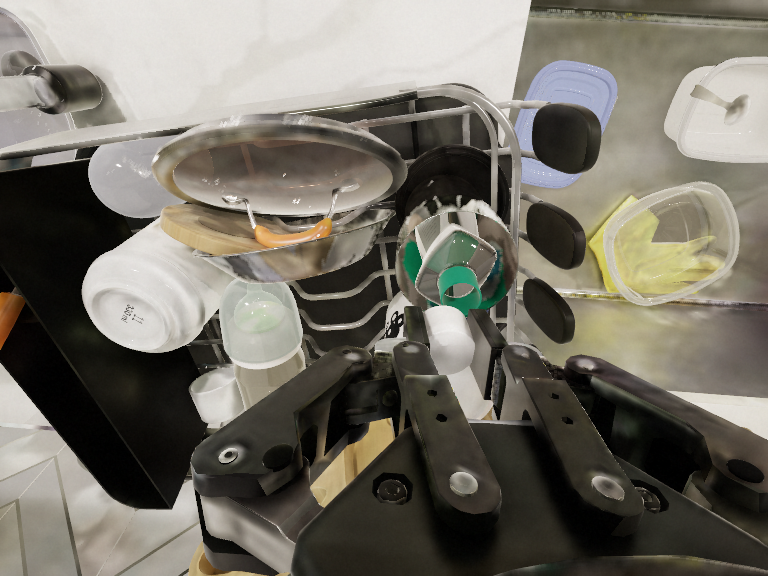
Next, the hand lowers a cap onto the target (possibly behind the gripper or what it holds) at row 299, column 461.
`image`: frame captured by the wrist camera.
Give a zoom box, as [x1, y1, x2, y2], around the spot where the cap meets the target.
[360, 220, 510, 370]
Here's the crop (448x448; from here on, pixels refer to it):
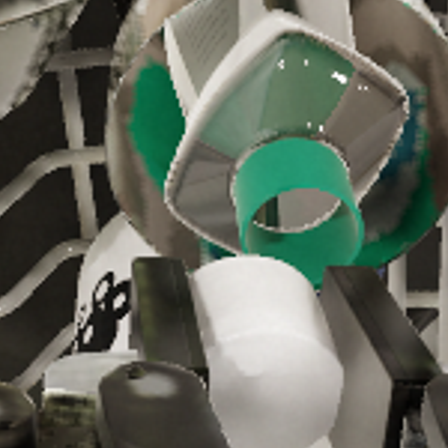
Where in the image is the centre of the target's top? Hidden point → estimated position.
(301, 236)
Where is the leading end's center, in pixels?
(241, 322)
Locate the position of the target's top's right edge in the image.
(364, 227)
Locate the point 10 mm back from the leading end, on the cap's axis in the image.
(251, 363)
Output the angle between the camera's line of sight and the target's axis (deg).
33
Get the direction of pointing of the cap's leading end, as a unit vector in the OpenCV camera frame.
[-0.02, -0.49, 0.87]
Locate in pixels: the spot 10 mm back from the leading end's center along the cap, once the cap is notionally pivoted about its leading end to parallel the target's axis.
(246, 365)
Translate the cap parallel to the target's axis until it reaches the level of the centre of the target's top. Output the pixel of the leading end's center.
(231, 233)
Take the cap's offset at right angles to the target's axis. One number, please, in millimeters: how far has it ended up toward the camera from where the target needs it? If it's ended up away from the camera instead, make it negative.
+2.8 mm
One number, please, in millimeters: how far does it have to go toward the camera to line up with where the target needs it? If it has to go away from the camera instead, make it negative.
-2.8 mm
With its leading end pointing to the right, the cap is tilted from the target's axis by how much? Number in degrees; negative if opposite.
-5
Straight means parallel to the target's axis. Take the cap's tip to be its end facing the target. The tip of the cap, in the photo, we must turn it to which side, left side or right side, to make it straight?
right
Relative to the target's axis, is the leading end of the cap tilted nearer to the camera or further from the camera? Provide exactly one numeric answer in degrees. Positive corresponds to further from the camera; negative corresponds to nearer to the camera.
1
